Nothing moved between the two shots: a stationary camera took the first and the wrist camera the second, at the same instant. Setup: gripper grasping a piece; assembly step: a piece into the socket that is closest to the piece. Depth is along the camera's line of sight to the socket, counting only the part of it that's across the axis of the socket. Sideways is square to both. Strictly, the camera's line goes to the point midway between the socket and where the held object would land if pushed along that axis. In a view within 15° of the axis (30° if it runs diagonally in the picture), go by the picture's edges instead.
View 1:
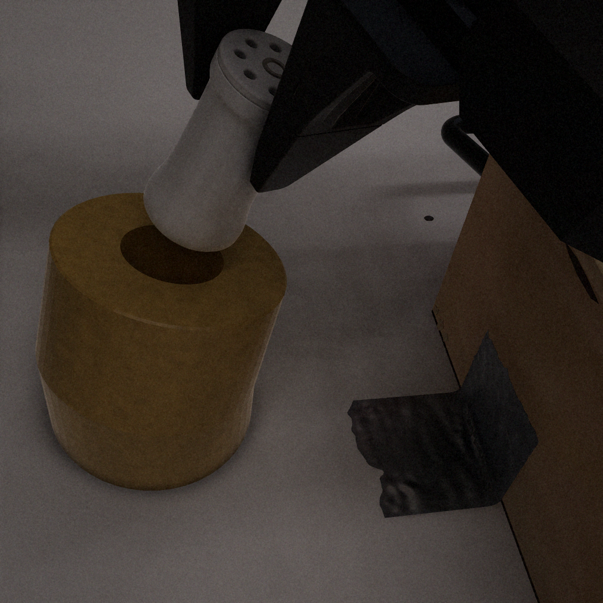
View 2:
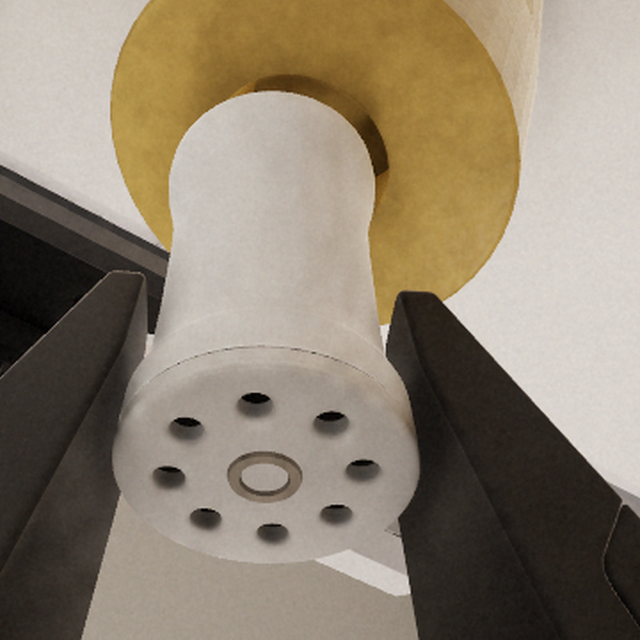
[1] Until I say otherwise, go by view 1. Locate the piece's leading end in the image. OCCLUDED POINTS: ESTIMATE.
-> (191, 213)

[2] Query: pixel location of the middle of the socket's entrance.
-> (172, 253)

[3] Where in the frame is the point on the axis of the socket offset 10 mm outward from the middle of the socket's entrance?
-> (179, 225)

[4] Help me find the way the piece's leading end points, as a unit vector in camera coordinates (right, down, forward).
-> [-0.46, 0.57, 0.68]

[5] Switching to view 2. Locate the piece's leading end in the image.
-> (271, 180)

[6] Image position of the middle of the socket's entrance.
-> (296, 163)

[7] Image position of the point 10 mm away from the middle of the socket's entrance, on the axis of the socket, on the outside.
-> (277, 191)

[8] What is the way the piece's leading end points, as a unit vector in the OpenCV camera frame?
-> [0.05, -0.59, 0.81]

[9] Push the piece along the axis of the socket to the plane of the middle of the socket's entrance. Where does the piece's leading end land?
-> (297, 143)

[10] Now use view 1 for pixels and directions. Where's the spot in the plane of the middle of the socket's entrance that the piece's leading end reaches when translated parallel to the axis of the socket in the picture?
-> (182, 250)

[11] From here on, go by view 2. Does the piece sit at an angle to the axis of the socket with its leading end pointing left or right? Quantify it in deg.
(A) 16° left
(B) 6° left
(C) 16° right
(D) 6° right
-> A

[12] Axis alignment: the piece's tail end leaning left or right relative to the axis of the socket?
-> right
